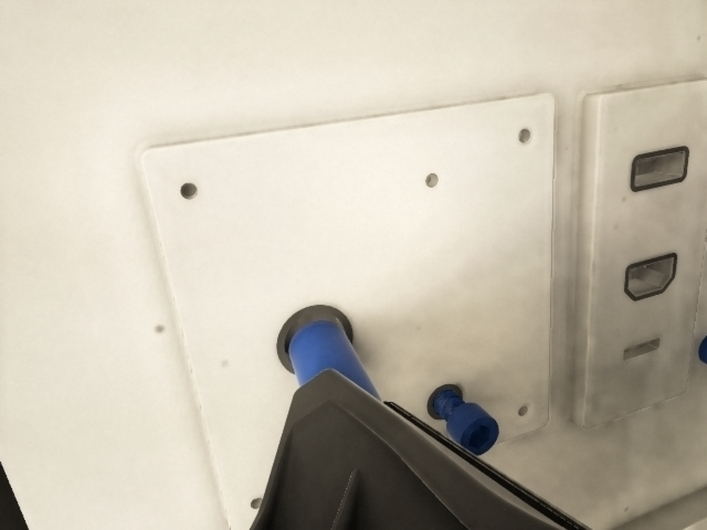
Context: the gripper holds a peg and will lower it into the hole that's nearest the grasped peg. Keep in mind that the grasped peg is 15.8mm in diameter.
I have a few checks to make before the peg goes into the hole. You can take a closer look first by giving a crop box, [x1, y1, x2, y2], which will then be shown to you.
[240, 270, 360, 390]
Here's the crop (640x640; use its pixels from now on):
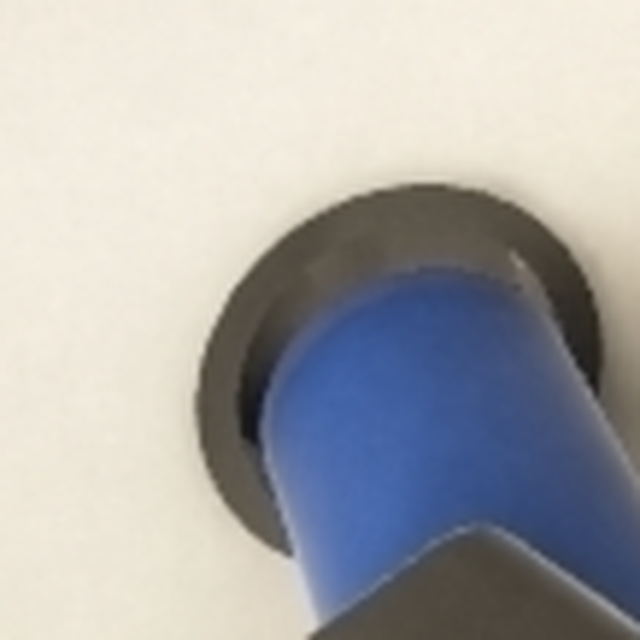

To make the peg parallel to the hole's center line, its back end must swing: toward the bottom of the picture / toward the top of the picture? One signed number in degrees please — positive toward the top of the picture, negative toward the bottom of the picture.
+4

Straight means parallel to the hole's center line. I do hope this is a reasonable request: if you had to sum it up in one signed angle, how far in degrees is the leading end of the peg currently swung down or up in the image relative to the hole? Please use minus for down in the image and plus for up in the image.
+4°
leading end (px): [417, 407]
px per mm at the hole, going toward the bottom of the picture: 18.2

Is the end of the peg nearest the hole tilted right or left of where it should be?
right

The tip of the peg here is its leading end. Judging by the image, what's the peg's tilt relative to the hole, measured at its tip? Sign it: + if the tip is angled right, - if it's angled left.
4°
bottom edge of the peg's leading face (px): [418, 544]
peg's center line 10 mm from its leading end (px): [463, 515]
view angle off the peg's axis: 33°
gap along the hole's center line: 0.23 cm
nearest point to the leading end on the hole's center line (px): [417, 403]
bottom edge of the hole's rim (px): [408, 537]
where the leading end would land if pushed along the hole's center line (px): [404, 387]

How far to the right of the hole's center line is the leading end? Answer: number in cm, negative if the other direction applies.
0.00
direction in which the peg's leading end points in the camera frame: [-0.28, -0.36, 0.89]
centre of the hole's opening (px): [404, 383]
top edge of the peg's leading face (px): [416, 264]
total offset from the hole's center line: 0.02 cm
